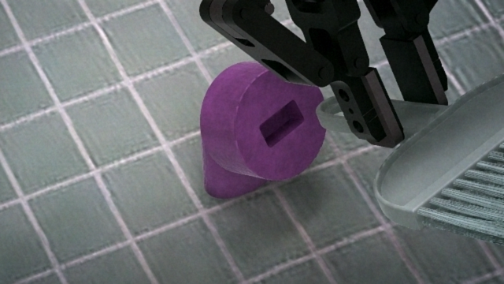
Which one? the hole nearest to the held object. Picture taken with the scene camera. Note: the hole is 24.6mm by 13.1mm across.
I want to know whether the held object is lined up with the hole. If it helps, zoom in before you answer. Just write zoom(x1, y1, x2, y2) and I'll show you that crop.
zoom(220, 0, 440, 220)
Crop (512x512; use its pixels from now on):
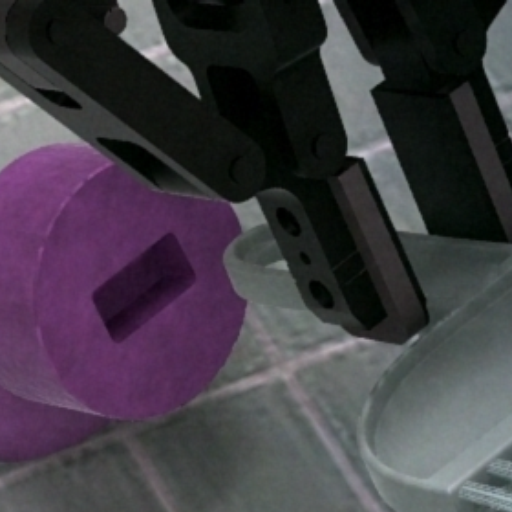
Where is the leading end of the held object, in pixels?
[242, 253]
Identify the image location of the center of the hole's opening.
[144, 287]
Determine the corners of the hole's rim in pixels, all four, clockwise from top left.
[89, 294], [173, 228], [198, 281], [115, 347]
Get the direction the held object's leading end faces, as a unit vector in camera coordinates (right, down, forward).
[-0.58, -0.12, 0.81]
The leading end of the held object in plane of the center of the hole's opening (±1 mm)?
No
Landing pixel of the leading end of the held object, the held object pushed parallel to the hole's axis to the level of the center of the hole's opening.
[140, 237]
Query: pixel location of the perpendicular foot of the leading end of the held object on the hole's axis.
[246, 305]
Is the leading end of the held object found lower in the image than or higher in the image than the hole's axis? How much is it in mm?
Higher, 10 mm
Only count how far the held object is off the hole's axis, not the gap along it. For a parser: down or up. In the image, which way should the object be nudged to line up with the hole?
down
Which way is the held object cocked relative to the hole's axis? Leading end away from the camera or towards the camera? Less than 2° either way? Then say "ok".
ok
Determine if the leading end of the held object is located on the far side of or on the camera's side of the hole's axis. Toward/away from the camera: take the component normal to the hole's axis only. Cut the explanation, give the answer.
Camera's side
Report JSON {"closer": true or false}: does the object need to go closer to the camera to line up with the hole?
{"closer": false}
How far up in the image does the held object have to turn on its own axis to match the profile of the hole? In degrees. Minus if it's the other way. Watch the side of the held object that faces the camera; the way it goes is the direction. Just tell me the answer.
-1
